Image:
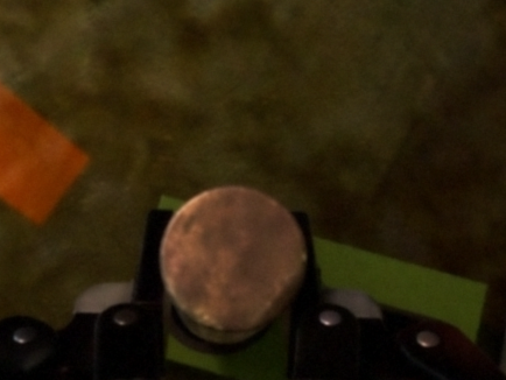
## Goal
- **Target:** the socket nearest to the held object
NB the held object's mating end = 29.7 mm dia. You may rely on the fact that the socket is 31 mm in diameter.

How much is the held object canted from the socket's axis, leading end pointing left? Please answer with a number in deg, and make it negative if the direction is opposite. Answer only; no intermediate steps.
1
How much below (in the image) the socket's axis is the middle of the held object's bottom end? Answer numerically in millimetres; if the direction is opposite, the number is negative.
0
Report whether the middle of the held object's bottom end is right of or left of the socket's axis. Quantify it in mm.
right, 2 mm
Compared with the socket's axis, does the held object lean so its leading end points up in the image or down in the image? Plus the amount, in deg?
0°
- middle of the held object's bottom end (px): (225, 290)
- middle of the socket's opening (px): (218, 290)
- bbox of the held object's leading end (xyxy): [173, 239, 276, 343]
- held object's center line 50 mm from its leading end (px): (229, 271)
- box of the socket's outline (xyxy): [164, 237, 271, 344]
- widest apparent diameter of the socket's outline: 108 px
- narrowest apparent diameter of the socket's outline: 106 px
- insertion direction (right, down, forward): [-0.02, 0.22, 0.98]
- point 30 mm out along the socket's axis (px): (217, 281)
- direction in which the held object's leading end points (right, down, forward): [-0.03, 0.23, 0.97]
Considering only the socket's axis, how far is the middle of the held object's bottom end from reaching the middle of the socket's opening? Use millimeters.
Unclear when looking along the axis: probably 0 to 20 mm. A side view would help.
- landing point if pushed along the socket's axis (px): (225, 291)
